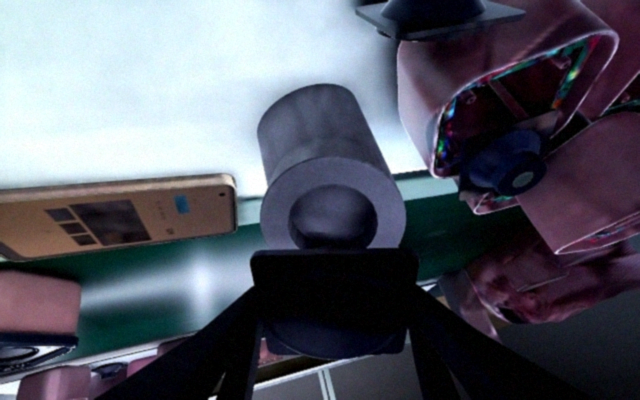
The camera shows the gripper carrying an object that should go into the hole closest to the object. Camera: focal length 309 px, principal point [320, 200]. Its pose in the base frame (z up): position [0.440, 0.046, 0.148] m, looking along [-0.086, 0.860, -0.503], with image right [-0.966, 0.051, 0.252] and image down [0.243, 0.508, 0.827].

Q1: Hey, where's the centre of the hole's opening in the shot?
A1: [332, 225]
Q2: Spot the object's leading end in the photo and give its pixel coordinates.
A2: [333, 270]
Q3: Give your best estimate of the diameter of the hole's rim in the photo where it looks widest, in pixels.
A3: 91 px
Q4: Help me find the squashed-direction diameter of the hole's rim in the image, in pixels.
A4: 77 px
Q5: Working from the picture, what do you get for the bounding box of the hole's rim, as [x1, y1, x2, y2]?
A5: [287, 183, 378, 261]
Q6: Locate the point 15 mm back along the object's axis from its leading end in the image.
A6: [334, 299]
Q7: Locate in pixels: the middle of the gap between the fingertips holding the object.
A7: [334, 298]
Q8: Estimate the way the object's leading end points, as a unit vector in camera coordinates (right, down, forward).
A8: [0.02, -0.53, 0.85]
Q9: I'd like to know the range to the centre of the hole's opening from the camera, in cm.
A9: 15.0 cm
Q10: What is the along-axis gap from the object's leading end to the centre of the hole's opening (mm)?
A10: 29.3 mm
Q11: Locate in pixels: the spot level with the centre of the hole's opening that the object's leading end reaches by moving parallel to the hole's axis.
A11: [332, 230]
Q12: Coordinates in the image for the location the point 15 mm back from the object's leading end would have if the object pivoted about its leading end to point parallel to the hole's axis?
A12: [334, 297]
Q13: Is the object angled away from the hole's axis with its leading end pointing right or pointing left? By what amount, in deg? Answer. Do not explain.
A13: 0°
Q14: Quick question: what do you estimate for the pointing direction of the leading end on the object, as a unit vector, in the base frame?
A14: [-0.22, 0.46, -0.86]
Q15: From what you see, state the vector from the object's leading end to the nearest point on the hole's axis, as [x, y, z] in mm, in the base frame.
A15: [-0.5, -2.4, -1.4]
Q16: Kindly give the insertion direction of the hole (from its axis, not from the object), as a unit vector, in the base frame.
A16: [-0.21, 0.53, -0.82]
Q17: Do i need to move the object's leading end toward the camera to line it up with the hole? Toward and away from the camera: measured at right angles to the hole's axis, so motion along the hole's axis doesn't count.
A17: Yes
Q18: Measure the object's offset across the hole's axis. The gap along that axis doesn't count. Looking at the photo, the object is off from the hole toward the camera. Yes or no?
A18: No
